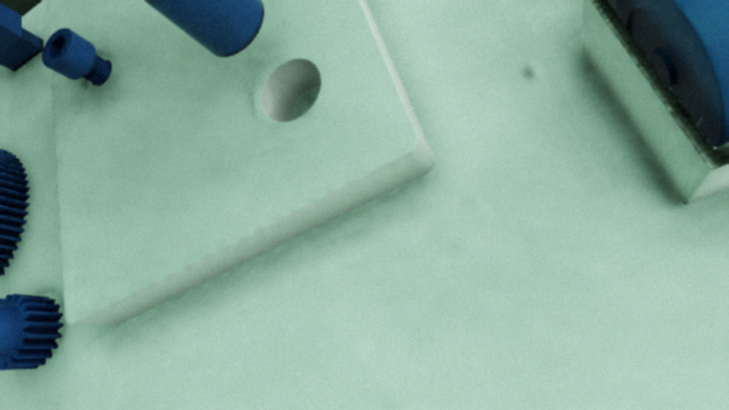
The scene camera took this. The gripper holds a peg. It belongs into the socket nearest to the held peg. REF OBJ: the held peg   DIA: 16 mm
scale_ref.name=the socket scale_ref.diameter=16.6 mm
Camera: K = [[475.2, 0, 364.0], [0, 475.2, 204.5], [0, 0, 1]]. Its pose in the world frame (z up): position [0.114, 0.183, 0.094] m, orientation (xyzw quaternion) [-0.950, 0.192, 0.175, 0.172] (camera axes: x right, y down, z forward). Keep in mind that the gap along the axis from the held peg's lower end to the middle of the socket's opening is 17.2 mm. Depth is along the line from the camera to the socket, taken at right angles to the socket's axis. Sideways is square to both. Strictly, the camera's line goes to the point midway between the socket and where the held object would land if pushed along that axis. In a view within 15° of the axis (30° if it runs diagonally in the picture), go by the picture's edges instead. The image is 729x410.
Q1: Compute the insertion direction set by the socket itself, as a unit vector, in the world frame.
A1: [0.00, 0.00, -1.00]

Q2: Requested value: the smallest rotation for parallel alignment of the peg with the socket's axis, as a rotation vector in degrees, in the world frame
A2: [0, 1, 0]

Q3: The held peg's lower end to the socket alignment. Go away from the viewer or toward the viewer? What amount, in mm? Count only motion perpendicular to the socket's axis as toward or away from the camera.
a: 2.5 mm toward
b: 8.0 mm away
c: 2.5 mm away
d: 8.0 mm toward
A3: d

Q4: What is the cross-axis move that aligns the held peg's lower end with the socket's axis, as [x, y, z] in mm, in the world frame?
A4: [0.9, -8.3, 0.0]

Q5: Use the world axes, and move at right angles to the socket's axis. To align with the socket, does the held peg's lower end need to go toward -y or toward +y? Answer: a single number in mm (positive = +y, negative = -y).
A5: -8.3

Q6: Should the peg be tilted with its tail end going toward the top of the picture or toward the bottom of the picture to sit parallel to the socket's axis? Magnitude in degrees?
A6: Up, 1°

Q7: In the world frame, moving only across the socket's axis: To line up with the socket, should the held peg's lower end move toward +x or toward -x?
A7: +x

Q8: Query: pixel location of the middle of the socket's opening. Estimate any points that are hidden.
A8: (290, 89)

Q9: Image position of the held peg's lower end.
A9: (235, 25)

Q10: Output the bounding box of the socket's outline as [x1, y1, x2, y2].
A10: [261, 58, 319, 121]

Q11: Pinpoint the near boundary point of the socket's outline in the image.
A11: (309, 107)

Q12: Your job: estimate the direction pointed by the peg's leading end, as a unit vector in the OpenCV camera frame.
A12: [0.41, 0.26, 0.87]

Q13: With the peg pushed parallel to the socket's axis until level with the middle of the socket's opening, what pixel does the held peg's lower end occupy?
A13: (279, 66)
